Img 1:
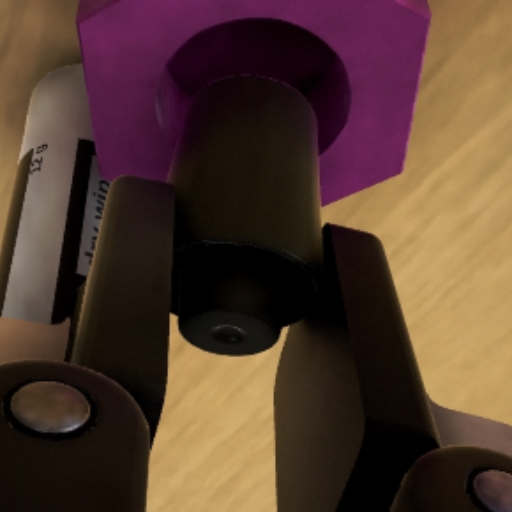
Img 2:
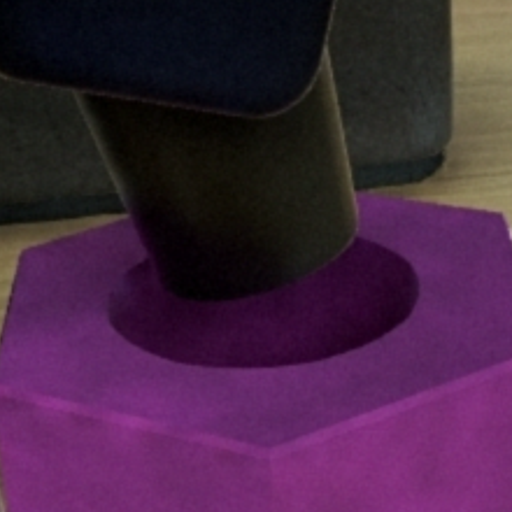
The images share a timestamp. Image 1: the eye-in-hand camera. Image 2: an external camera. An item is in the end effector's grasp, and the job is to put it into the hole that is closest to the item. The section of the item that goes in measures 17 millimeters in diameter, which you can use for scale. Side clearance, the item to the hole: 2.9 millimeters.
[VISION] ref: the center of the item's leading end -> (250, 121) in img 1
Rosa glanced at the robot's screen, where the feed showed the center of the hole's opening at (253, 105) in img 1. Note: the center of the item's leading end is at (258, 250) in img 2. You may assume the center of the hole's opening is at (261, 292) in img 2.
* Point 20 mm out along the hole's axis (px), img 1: (260, 224)
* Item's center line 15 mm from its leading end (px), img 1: (239, 228)
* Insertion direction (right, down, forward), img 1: [-0.03, -0.74, 0.67]
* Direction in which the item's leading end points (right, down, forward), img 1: [0.09, -0.85, 0.52]
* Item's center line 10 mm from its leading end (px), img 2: (218, 124)
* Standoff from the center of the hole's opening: 3 mm
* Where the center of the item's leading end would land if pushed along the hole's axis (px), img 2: (260, 290)
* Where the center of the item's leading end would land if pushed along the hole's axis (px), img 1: (249, 104)
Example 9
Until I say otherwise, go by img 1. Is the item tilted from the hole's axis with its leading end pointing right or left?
Right
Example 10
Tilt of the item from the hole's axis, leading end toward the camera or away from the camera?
Toward
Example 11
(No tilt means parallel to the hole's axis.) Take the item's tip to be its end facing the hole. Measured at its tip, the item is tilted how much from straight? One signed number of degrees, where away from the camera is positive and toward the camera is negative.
-11°
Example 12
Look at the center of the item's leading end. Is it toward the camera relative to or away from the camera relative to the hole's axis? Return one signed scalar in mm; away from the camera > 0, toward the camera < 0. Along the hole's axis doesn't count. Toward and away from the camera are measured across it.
0
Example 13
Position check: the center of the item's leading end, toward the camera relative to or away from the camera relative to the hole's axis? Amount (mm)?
0 mm
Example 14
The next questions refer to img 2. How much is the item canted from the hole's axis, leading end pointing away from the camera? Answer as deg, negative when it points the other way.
0
